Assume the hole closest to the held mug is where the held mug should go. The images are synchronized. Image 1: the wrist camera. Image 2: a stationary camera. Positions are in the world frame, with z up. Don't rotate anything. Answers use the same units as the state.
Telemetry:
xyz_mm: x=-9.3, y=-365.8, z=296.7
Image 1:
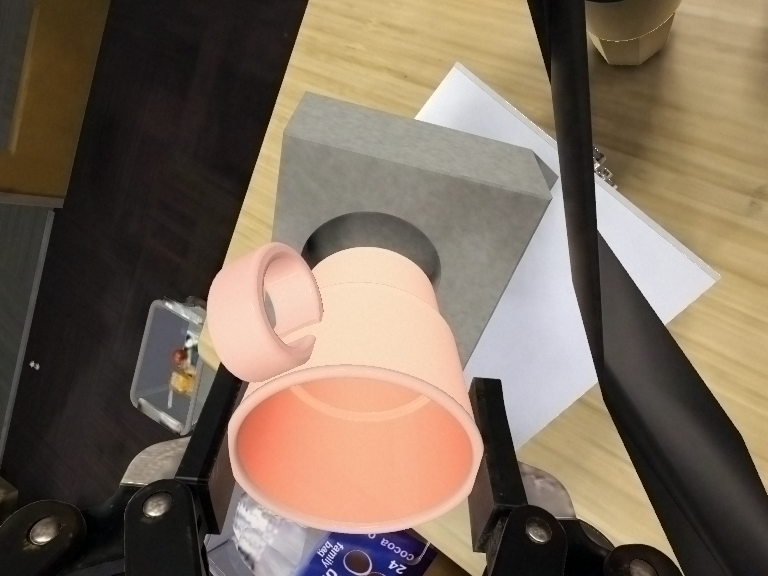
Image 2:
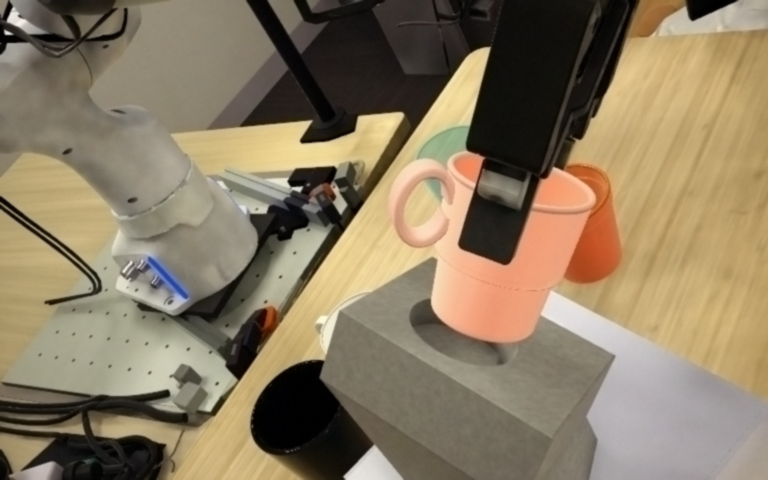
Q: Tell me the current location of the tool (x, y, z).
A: x=-9.3, y=-365.8, z=296.7
